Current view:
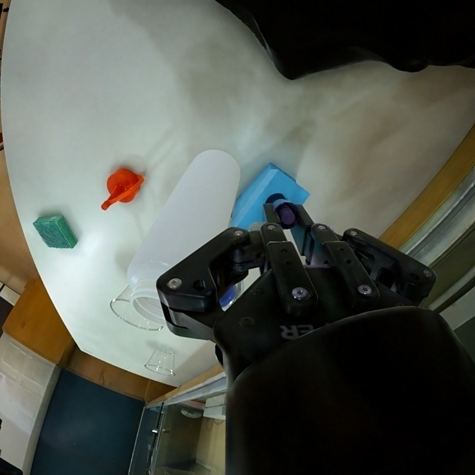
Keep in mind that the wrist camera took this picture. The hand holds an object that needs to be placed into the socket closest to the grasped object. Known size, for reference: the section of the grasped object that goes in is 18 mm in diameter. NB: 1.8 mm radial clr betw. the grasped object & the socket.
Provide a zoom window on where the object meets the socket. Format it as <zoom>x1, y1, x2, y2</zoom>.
<zoom>240, 160, 340, 260</zoom>
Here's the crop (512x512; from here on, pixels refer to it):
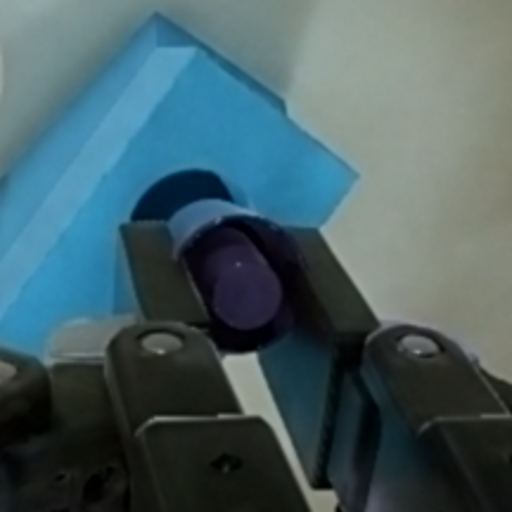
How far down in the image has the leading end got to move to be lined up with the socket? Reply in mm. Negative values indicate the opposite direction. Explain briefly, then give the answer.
Leading end at (209, 250), socket at (194, 237)
Gap along the axis ≈ 12.0 mm
Pushed straight in, it lands at (193, 238)
Its miss has a component of 0.8 px down in the image
Scale that way ≈ 6.28 px/mm
Offset = 0.8 / 6.28 = 0.1 mm
Answer: -0.1
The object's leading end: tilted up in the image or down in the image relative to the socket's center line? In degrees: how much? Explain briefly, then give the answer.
Leading end at (209, 250)
20 mm back along its center line: (235, 281)
If it were straight, that would be at (241, 275)
The difference has a component of 5.9 px down in the image
At about 7.47 px/mm, that's 5.9 / 7.47 = 0.8 mm
Its rear end leans asin(0.8 / 20) = 2° that way, so its leading end points up in the image
Answer: 2 deg up
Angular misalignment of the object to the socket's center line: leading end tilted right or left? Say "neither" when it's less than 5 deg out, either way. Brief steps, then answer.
Leading end at (209, 250)
20 mm back along its center line: (235, 281)
If it were straight, that would be at (241, 275)
The difference has a component of 5.2 px left
At about 7.34 px/mm, that's 5.2 / 7.34 = 0.7 mm
Its rear end leans asin(0.7 / 20) = 2° that way, so its leading end points right
Answer: neither
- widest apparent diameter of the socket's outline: 136 px
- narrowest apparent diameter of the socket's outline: 132 px
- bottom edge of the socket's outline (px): (192, 304)
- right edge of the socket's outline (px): (261, 238)
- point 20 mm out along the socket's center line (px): (222, 258)
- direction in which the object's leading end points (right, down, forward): [0.01, -0.32, 0.95]
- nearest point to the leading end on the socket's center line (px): (210, 249)
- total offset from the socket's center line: 0.2 mm
